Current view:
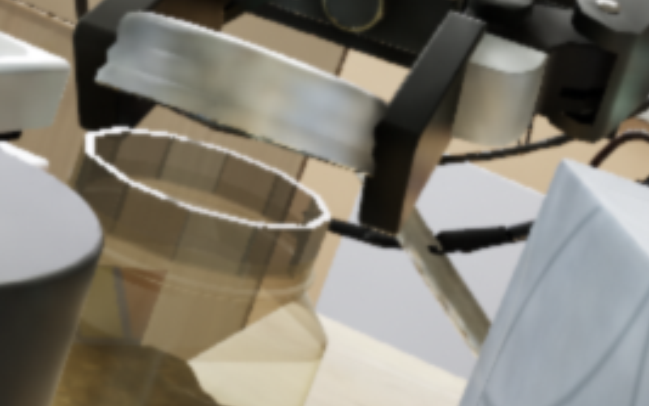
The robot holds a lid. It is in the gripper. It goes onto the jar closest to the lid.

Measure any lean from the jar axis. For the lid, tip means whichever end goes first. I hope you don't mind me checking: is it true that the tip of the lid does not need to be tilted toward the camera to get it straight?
Yes

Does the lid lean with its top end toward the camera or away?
away
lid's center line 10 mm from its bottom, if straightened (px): x=261, y=71
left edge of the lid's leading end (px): x=93, y=81
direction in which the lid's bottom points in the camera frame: [-0.32, 0.94, -0.10]
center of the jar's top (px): x=211, y=176

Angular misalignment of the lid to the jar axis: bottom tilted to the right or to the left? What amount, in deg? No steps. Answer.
left, 1°
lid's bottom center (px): x=239, y=131
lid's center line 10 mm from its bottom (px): x=262, y=71
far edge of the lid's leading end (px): x=238, y=133
